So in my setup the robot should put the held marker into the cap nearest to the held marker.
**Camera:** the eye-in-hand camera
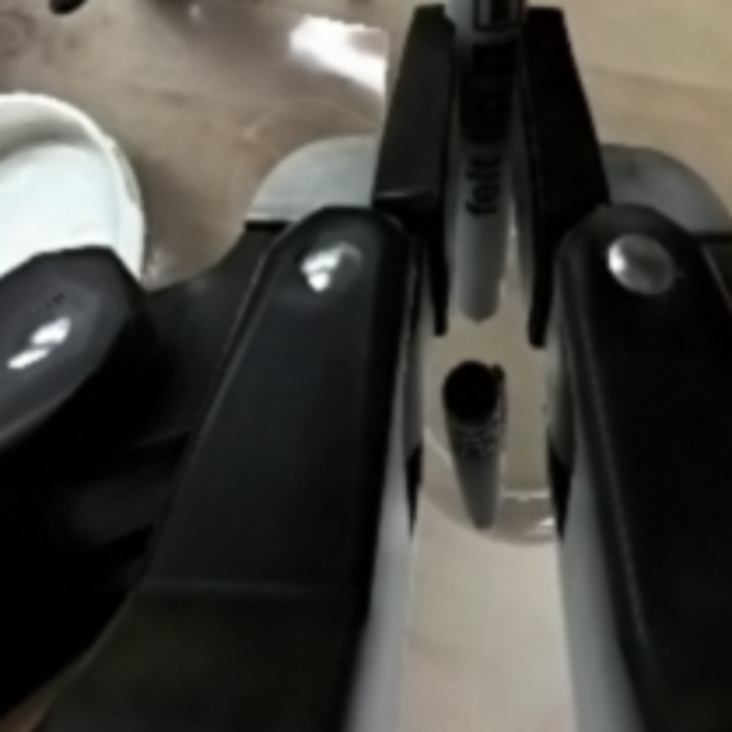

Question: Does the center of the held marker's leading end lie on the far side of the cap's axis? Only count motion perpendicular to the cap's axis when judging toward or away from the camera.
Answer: no
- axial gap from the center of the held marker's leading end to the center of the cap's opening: 27 mm
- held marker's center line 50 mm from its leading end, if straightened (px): (459, 115)

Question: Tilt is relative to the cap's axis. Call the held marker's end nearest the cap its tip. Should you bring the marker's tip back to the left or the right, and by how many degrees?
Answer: The right, 4.4°

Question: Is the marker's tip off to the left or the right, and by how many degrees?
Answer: The left, 4.4°
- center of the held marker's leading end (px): (477, 320)
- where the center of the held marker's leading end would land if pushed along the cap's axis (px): (484, 401)
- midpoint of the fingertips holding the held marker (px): (484, 59)
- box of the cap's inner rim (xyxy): [445, 362, 495, 421]
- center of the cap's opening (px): (470, 390)
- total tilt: 4.4°
